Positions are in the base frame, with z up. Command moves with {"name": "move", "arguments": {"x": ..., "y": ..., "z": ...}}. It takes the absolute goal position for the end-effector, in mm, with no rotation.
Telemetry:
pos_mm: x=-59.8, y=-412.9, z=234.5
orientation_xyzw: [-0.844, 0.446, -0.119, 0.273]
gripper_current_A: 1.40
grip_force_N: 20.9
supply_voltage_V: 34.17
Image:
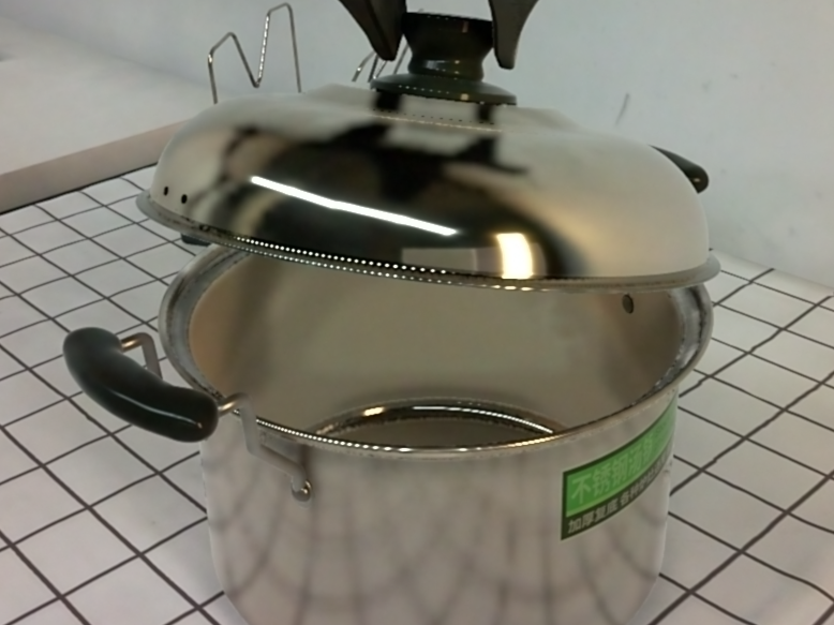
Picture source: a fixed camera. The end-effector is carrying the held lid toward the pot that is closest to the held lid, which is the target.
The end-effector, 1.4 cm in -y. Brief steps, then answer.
Now at x=-59.8, y=-412.9, z=234.5
Move by x=0.0, y=-14.0, z=0.0
x: -59.8 + 0.0 = -59.8
y: -412.9 - 14.0 = -426.9
z: 234.5 + 0.0 = 234.5
=> {"name": "move", "arguments": {"x": -59.8, "y": -426.9, "z": 234.5}}

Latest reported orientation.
[-0.844, 0.446, -0.119, 0.273]

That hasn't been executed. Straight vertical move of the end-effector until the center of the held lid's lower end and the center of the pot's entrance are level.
{"name": "move", "arguments": {"x": -59.8, "y": -412.9, "z": 192.5}}
